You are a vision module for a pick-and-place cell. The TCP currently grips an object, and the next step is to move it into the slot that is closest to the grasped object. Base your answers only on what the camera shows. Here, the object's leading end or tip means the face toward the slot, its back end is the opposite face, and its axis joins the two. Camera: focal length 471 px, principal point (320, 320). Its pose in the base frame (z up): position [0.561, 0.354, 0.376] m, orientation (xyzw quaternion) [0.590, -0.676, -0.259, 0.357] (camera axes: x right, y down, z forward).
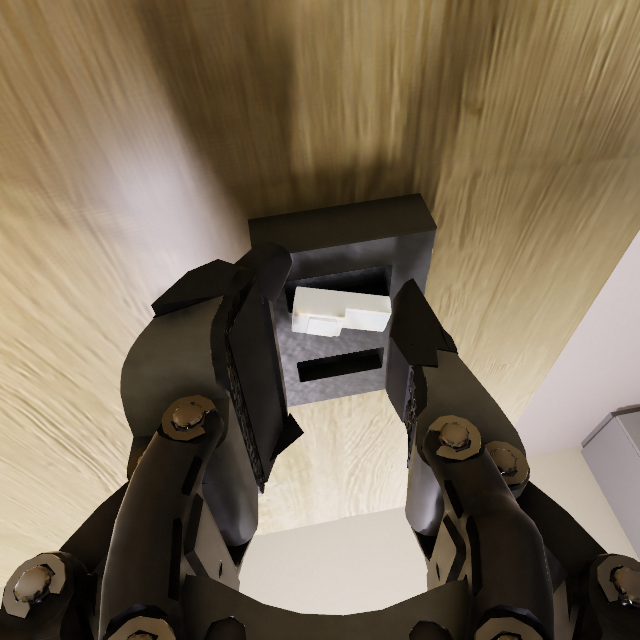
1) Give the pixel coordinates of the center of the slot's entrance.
(339, 289)
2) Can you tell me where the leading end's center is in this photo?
(340, 301)
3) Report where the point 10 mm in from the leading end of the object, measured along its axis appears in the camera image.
(341, 330)
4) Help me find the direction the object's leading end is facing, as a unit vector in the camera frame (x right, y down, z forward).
[0.01, -0.79, 0.61]
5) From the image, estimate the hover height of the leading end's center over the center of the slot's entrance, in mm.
3.7
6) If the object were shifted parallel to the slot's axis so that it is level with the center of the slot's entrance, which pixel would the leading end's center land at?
(338, 291)
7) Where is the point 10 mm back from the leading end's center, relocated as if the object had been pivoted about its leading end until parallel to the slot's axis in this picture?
(348, 329)
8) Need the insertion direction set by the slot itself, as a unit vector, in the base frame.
[0.00, 0.00, -1.00]
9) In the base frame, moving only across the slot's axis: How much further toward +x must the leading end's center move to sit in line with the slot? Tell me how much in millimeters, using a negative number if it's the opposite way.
+0.6
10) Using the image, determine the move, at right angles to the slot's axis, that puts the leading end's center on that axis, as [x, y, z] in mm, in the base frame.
[0.6, -0.3, 0.0]
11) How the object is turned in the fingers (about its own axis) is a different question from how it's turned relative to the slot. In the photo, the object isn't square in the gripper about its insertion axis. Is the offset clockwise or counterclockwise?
Clockwise
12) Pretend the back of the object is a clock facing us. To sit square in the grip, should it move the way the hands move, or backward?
It should move backward, 12°.
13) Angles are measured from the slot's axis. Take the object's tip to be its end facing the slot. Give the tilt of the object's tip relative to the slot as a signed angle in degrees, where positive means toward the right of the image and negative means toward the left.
+11°
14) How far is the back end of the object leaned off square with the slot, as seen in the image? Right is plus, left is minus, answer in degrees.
-11°
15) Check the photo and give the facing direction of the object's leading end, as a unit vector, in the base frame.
[0.01, -0.19, -0.98]
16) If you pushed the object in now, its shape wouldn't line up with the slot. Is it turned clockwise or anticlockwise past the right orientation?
It's turned clockwise past it.
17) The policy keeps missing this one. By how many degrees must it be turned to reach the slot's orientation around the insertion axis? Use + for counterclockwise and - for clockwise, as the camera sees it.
11°
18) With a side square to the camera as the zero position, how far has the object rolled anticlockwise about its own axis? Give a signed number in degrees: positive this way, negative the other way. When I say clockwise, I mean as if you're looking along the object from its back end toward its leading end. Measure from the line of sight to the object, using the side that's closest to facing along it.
-11
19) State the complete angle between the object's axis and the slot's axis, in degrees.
11
